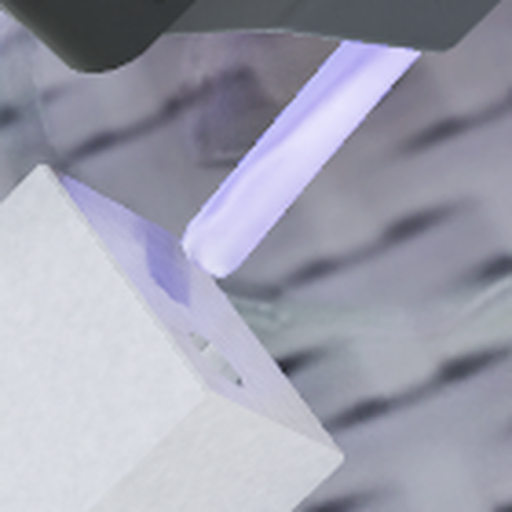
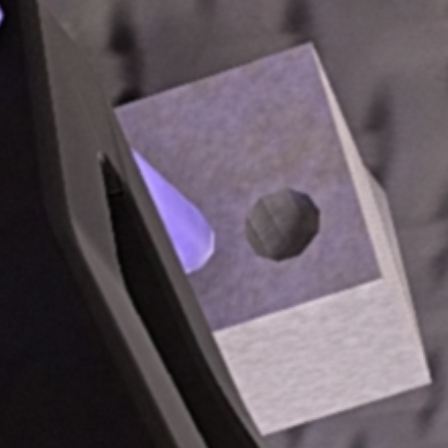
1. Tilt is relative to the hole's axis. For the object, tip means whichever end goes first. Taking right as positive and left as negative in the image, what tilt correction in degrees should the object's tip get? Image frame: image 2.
-6°
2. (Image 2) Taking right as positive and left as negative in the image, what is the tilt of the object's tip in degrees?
6°
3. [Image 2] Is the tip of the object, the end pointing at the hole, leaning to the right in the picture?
Yes
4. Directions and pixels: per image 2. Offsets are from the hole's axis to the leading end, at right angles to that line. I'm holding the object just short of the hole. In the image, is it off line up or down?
down
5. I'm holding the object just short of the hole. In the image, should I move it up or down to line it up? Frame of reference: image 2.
up
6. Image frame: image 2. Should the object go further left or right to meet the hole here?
right
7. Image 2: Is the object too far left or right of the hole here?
left
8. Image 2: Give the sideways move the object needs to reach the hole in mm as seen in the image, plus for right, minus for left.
+9 mm
